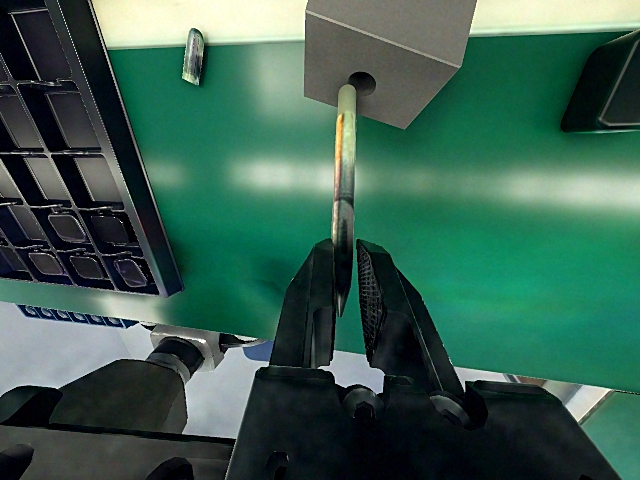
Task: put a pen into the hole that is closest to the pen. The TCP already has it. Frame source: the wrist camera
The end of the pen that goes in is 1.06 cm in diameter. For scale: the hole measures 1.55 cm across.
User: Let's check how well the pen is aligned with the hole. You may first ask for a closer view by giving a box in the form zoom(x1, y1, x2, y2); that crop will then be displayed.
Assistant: zoom(280, 40, 400, 160)
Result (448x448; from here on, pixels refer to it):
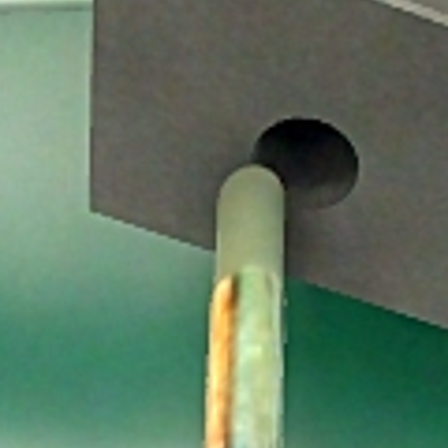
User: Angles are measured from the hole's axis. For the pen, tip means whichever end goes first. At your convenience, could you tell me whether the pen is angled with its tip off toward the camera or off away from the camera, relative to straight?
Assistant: Away
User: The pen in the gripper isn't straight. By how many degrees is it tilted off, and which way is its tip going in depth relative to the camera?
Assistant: 6°, tip away from the camera
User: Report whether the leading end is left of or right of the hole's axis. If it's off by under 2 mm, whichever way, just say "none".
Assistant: Left
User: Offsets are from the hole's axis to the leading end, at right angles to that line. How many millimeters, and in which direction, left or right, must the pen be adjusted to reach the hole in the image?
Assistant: 6.5 mm, right
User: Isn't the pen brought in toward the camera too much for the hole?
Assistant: No
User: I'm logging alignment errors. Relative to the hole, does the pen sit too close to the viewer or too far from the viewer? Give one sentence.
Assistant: It sits too far from the viewer.
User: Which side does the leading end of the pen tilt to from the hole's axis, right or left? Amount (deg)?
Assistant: Left, 12 degrees
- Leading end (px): (251, 190)
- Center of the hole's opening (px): (304, 167)
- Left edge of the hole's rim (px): (251, 152)
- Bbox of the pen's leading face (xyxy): [218, 160, 284, 218]
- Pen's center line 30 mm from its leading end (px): (245, 375)
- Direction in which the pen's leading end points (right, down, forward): [0.05, -0.99, 0.15]
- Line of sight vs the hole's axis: 49 degrees
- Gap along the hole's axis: 2.4 mm
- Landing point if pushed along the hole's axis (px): (255, 176)
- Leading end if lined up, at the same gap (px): (300, 182)
